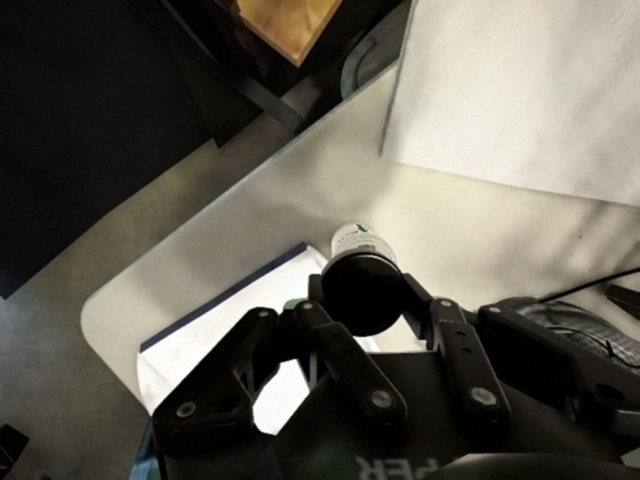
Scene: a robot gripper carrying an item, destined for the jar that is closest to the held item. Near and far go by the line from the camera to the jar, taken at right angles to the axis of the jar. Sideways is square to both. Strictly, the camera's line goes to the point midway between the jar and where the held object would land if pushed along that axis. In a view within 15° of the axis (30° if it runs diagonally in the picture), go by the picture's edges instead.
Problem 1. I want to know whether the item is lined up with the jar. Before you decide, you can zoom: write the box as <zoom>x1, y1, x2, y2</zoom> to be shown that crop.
<zoom>270, 200, 420, 350</zoom>
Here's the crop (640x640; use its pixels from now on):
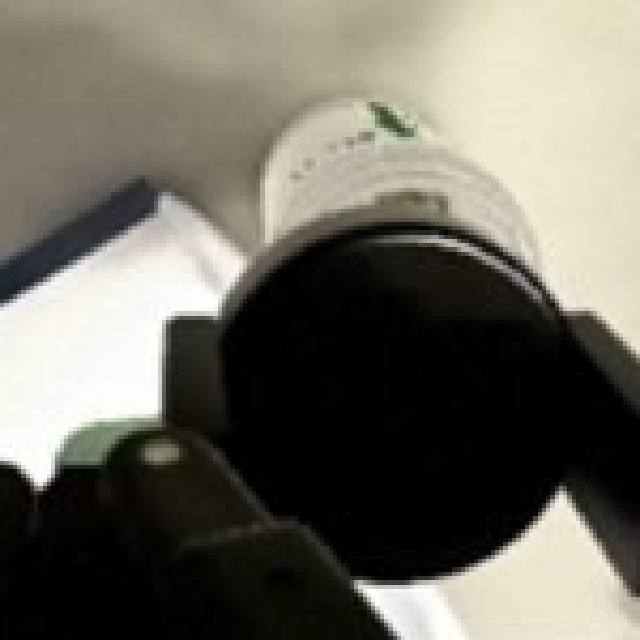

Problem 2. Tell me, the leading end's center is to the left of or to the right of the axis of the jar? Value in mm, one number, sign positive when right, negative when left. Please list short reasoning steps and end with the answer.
Leading end at x=381, y=377, jar at x=413, y=301
Gap along the axis ≈ 28.2 mm
Pushed straight on, it lands at x=362, y=320
Its miss has a component of 54.6 px left
Scale that way ≈ 6.11 px/mm
Offset = 54.6 / 6.11 = 8.9 mm
=> -8.9

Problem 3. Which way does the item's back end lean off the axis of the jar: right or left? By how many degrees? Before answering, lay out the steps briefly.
Leading end at x=381, y=377
10 mm back along its center line: x=393, y=402
If it were straight, that would be at x=390, y=402
The difference has a component of 3.2 px right
At about 7.57 px/mm, that's 3.2 / 7.57 = 0.4 mm
Its back end leans asin(0.4 / 10) = 2° that way, so its leading end points left
=> right, 2 deg

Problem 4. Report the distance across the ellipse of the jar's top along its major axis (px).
264 px

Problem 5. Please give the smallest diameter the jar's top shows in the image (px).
251 px

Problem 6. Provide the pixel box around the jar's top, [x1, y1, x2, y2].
[282, 172, 545, 425]

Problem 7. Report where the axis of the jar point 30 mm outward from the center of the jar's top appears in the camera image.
x=444, y=359

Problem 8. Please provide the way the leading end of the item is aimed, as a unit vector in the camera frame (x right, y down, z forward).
[-0.02, -0.16, 0.99]

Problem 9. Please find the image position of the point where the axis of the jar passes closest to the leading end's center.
x=441, y=355
